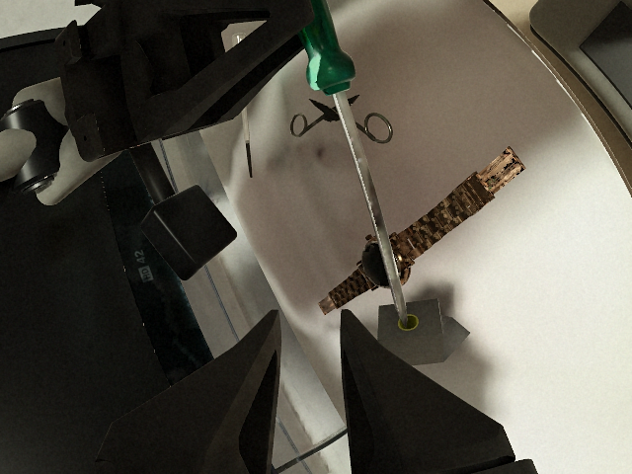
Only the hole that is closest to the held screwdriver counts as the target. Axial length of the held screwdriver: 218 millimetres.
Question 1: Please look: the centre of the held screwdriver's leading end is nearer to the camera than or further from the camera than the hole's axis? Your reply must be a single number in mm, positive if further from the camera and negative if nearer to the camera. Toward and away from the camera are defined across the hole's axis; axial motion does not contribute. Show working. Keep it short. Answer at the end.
Leading end at (405, 327), hole at (408, 322)
Gap along the axis ≈ 0.7 mm
Pushed straight in, it lands at (405, 328)
Its miss has a component of 5.4 px nearer to the camera
Scale that way ≈ 1.43 px/mm
Offset = 5.4 / 1.43 = 3.8 mm
Final answer: -3.8
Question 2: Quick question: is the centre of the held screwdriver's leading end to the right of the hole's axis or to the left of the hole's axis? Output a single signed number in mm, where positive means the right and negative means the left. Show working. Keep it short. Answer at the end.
Leading end at (405, 327), hole at (408, 322)
Gap along the axis ≈ 0.7 mm
Pushed straight in, it lands at (405, 328)
Its miss has a component of 3.3 px to the left
Scale that way ≈ 1.87 px/mm
Offset = 3.3 / 1.87 = 1.8 mm
Final answer: -1.8
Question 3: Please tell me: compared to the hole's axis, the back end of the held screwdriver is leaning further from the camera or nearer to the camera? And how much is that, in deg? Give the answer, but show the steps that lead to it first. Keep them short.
If it were straight, the held screwdriver would be seen about 39° from end-on
It's seen about 49° from end-on
Its back end leans 49 - 39 = 10° further from the camera, so its leading end points nearer to the camera
Final answer: Further, 10°
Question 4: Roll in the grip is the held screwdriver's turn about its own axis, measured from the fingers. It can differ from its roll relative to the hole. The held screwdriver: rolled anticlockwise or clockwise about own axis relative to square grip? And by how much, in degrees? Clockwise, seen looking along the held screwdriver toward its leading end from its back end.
Can't tell exactly from this view: somewhere between 10° anticlockwise and 41° anticlockwise. I'd look again from closer, or from another side.
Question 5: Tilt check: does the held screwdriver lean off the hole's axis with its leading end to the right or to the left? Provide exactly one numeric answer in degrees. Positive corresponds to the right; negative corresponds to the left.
3
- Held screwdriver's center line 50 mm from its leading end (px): (384, 244)
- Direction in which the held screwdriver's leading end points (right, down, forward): [0.32, 0.88, 0.35]
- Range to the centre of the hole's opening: 17.6 cm
